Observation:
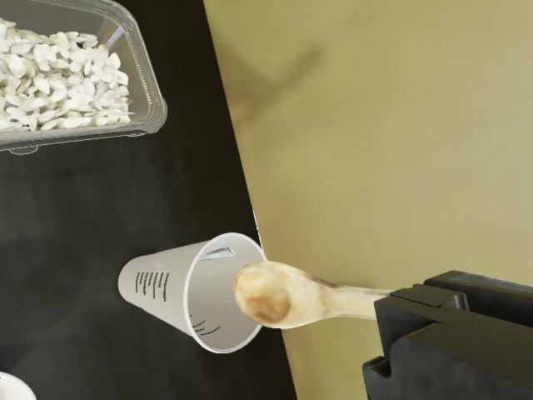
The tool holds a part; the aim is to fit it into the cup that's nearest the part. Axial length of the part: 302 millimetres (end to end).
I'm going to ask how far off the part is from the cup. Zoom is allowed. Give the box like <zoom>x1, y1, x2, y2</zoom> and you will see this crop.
<zoom>120, 150, 370, 400</zoom>
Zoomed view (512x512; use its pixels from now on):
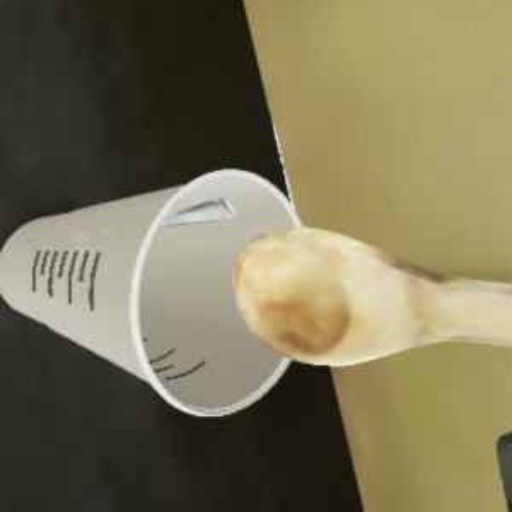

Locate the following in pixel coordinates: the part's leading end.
[239, 290]

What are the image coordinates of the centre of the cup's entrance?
[235, 286]

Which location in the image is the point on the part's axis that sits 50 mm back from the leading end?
[323, 301]

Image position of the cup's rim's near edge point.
[140, 274]

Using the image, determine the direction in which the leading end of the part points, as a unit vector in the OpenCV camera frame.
[-0.63, 0.17, 0.76]

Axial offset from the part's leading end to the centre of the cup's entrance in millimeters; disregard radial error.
11.2 mm

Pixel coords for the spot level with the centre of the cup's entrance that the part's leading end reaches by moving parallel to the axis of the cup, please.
[221, 288]

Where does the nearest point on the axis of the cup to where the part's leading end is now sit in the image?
[253, 289]

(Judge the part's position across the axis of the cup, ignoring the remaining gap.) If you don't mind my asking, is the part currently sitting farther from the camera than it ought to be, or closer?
closer

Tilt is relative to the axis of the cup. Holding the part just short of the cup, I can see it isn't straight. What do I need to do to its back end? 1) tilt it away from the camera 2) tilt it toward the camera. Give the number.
1

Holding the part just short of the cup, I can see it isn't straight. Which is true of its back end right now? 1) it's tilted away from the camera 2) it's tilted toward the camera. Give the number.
2

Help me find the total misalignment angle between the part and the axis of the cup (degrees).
9°
